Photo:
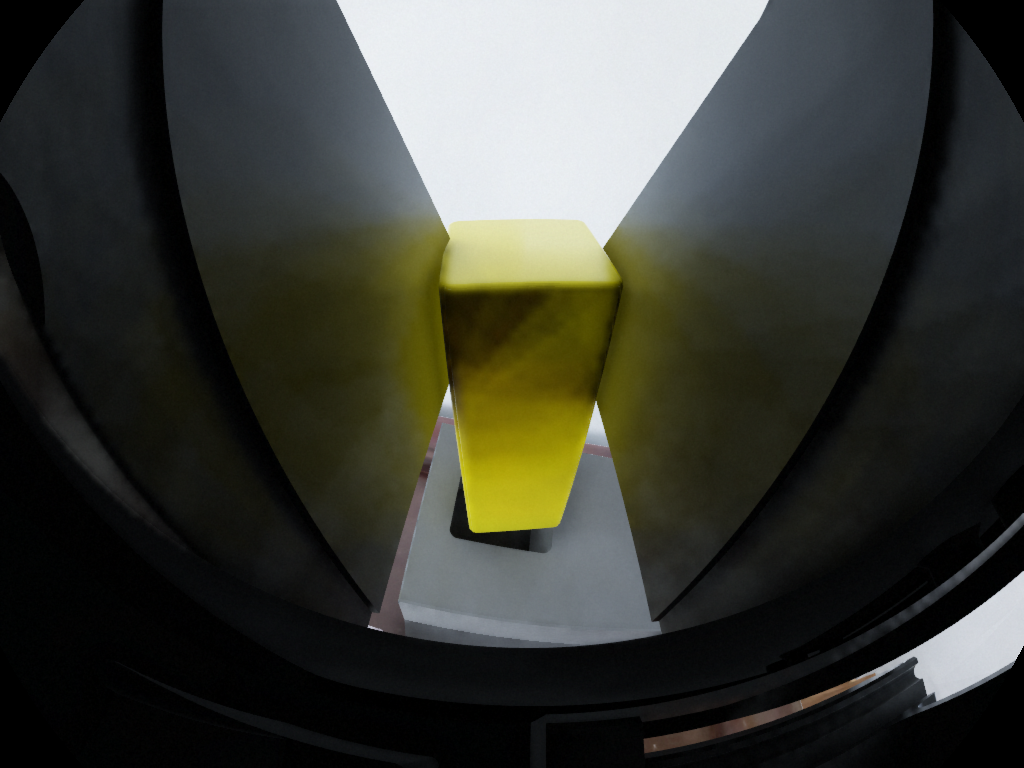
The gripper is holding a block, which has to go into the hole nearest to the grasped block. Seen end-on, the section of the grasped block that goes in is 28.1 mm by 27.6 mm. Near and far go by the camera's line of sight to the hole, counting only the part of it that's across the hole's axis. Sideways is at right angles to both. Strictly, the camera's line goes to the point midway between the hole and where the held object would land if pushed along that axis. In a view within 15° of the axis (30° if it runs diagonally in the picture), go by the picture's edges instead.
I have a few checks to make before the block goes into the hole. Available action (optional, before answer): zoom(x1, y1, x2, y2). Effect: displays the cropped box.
zoom(320, 90, 830, 600)
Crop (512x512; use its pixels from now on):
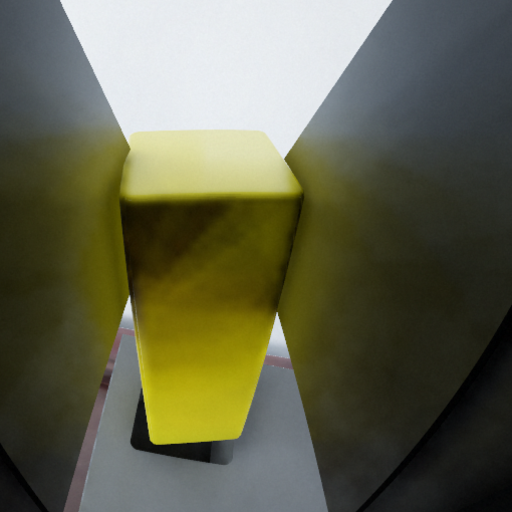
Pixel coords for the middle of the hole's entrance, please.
[187, 410]
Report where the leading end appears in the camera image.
[192, 403]
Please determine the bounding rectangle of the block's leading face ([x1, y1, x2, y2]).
[147, 365, 242, 445]
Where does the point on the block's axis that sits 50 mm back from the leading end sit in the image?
[199, 286]
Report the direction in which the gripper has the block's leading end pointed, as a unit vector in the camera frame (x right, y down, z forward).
[-0.03, 0.71, 0.70]
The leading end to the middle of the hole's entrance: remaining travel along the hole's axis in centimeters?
0.6 cm
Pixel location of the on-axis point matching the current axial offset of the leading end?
[191, 403]
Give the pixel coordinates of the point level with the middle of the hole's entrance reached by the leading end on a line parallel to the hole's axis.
[188, 410]
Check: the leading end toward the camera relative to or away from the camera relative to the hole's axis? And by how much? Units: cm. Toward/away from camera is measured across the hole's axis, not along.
0.0 cm
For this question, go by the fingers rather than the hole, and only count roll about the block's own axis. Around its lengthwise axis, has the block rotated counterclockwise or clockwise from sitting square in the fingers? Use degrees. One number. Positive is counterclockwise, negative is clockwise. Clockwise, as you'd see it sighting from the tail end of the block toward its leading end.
7.1
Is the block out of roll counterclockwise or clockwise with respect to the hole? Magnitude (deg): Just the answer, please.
counterclockwise, 11.3°
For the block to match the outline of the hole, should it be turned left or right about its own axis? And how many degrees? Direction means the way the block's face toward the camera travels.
left, 11.3°
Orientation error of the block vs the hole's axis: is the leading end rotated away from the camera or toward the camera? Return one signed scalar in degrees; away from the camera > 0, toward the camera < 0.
-0.2
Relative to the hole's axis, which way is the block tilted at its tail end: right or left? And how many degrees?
left, 11.2°
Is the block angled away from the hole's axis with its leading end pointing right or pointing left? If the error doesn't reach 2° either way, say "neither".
right
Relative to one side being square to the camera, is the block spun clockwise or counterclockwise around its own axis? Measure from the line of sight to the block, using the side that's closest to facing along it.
counterclockwise
